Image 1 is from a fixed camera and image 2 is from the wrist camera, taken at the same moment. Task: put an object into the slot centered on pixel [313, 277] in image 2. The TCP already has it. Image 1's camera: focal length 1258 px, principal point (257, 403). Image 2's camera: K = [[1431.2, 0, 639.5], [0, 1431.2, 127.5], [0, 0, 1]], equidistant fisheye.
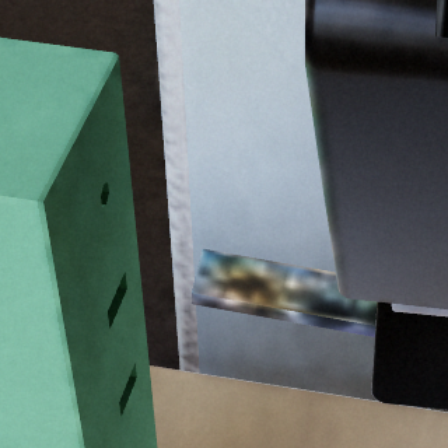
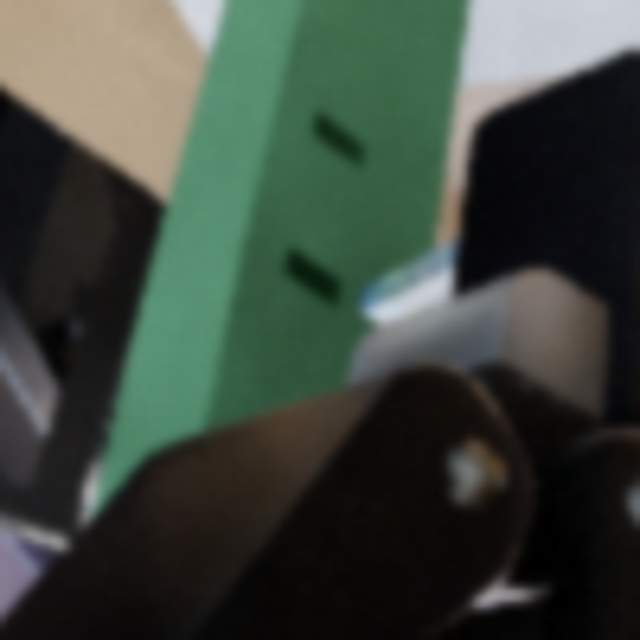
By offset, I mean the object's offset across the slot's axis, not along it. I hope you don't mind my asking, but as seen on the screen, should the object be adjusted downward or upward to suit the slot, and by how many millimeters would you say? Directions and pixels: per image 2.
Upward, 6.8 mm
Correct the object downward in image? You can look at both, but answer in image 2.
No
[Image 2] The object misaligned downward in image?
Yes
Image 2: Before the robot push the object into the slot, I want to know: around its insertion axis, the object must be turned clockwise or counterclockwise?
Clockwise
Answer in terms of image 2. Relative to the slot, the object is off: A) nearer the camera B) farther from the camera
A
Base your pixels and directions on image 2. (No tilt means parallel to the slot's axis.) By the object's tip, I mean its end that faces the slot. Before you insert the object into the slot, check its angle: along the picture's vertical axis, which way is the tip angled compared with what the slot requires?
Down
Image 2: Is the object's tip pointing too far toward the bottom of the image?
Yes
